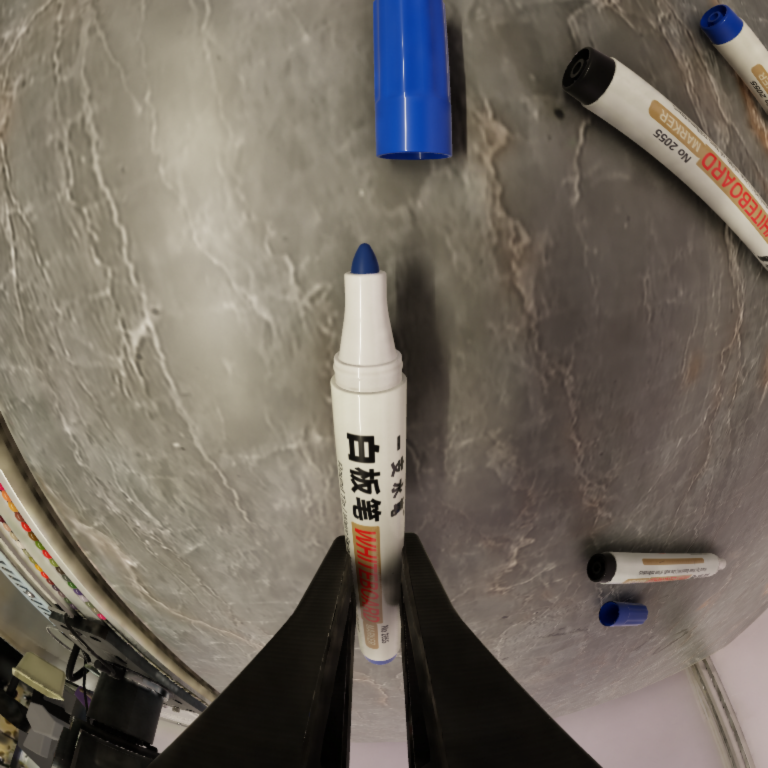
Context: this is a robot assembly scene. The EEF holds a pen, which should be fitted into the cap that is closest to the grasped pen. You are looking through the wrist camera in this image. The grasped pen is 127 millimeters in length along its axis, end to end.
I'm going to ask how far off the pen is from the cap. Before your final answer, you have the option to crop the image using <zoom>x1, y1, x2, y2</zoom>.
<zoom>140, 50, 520, 430</zoom>
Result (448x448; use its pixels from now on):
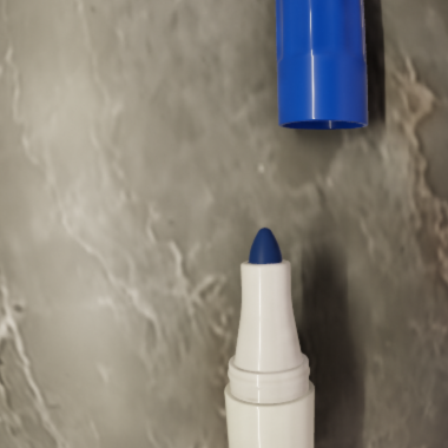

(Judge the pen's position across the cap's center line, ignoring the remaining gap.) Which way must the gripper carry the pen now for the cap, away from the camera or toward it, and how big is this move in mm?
Away from the camera, 12.1 mm.

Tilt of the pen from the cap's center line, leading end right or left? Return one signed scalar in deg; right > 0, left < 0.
+1

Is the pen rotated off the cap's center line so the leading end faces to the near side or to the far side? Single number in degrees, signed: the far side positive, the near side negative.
+4

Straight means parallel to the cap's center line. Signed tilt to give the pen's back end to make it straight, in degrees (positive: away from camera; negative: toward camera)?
+4°

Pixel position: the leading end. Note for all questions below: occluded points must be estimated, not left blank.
(264, 227)

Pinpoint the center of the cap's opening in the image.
(323, 125)

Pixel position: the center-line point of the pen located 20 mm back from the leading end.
(268, 363)

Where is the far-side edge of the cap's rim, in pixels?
(321, 129)

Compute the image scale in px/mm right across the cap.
6.4

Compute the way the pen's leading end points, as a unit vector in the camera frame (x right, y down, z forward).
[-0.01, -0.91, -0.41]

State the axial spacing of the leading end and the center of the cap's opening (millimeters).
15.4 mm

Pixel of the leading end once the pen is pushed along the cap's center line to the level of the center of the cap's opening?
(260, 117)
